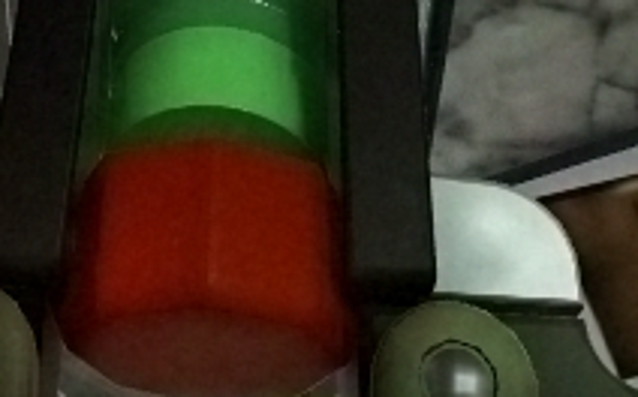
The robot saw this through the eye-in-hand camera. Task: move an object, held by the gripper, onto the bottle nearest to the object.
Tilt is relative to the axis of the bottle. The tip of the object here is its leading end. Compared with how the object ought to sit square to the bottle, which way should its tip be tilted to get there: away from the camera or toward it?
Away from the camera

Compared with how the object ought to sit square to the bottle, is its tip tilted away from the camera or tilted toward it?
Toward it

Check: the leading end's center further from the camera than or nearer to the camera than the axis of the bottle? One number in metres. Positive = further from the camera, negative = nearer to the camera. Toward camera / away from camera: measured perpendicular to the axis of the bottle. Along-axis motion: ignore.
-0.003

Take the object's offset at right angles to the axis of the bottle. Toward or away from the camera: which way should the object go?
Away from the camera

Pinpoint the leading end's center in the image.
(210, 206)

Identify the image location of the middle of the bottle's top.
(213, 194)

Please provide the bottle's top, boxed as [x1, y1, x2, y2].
[96, 104, 331, 275]

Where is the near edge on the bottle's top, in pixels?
(223, 105)

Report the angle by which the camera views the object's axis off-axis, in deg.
64

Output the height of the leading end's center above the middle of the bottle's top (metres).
0.004

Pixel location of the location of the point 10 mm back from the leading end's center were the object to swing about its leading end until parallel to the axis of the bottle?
(201, 297)

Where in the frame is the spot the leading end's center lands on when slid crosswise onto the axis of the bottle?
(210, 227)

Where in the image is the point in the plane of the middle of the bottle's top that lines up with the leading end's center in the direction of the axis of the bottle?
(214, 173)
